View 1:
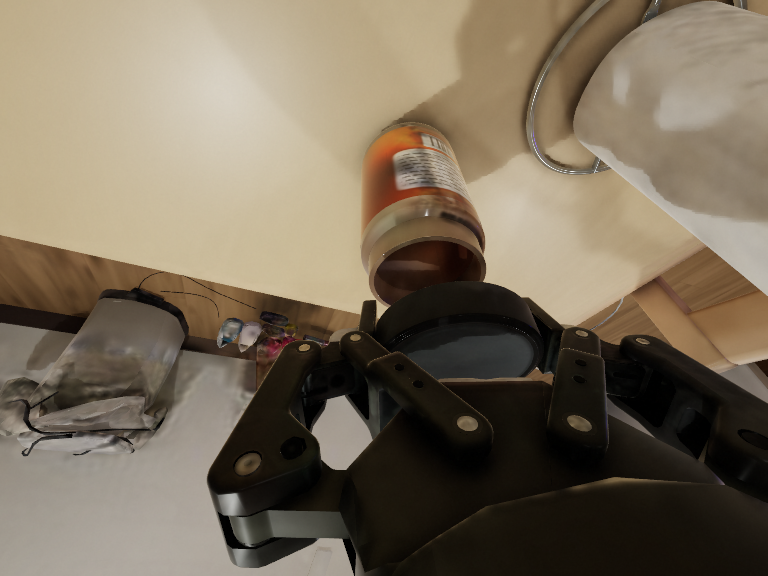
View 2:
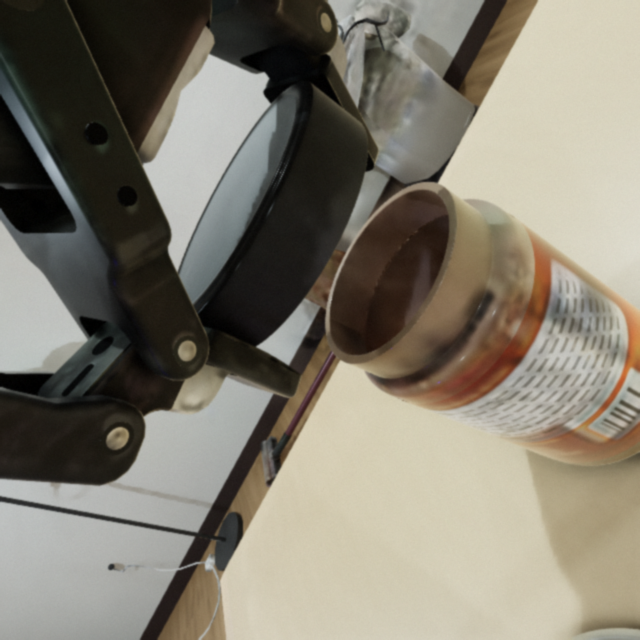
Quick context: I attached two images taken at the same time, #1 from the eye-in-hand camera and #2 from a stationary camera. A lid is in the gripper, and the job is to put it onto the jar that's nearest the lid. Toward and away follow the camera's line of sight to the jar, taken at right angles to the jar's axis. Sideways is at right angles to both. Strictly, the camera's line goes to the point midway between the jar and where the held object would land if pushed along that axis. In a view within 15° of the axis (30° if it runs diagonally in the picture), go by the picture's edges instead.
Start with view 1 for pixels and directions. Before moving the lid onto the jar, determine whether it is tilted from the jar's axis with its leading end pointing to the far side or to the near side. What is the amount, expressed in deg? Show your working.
If it were straight, the lid would be seen about 60° from end-on
It's seen about 56° from end-on
Its rear end leans 60 - 56 = 4° to the near side, so its leading end points to the far side
So: Far side, 4 deg
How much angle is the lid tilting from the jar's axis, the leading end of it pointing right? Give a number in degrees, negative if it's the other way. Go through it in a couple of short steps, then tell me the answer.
Leading end at [450, 334]
10 mm back along its center line: [454, 352]
If it were straight, that would be at [454, 353]
The difference has a component of 0.2 px left
At about 2.2 px/mm, that's 0.2 / 2.2 = 0.1 mm
Its rear end leans asin(0.1 / 10) = 1° that way, so its leading end points right
So: 1
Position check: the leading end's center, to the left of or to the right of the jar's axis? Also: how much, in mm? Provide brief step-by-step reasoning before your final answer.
Leading end at [450, 334], jar at [427, 281]
Gap along the axis ≈ 37.0 mm
Pushed straight on, it lands at [438, 277]
Its miss has a component of 12.1 px right
Scale that way ≈ 1.8 px/mm
Offset = 12.1 / 1.8 = 6.7 mm
So: Right, 6.7 mm
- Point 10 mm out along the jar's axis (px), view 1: [429, 294]
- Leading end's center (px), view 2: [282, 235]
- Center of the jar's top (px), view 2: [379, 271]
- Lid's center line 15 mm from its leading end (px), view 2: [236, 209]
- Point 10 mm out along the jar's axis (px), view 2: [356, 258]
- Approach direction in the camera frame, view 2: [0.83, 0.37, 0.41]
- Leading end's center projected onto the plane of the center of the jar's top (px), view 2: [379, 287]
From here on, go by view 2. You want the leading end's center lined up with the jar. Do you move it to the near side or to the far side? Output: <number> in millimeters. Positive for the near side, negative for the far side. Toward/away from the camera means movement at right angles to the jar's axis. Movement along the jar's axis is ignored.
-5.0
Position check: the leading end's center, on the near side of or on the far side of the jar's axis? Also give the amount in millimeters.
Near side, 5.0 mm
